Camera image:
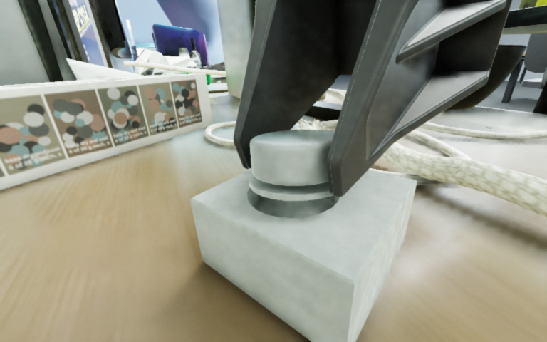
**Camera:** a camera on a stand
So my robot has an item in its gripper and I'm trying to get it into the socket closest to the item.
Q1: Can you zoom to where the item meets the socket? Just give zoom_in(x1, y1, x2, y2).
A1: zoom_in(170, 90, 370, 290)
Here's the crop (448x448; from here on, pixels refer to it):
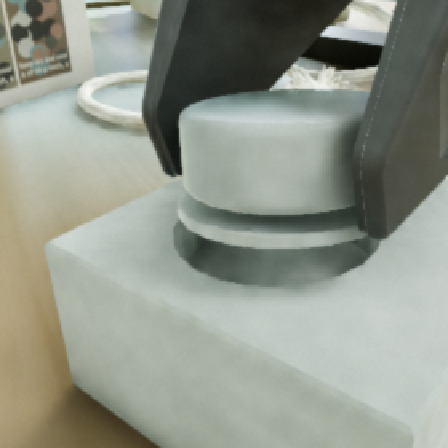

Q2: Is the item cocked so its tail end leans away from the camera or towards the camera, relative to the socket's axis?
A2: away

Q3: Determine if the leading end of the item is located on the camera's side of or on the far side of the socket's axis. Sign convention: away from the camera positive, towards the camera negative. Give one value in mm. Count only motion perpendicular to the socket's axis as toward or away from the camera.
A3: -4.5

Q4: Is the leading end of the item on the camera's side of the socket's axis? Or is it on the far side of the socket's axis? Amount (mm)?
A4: camera's side, 4.5 mm

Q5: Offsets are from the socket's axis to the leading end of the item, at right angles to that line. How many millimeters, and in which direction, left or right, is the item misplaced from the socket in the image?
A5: 1.8 mm, right

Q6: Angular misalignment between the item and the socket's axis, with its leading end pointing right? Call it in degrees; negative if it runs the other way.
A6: 1
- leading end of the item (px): (289, 204)
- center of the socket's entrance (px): (276, 225)
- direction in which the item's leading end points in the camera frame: [0.05, 0.96, 0.29]
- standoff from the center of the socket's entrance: 5.9 mm
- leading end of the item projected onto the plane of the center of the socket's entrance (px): (289, 241)
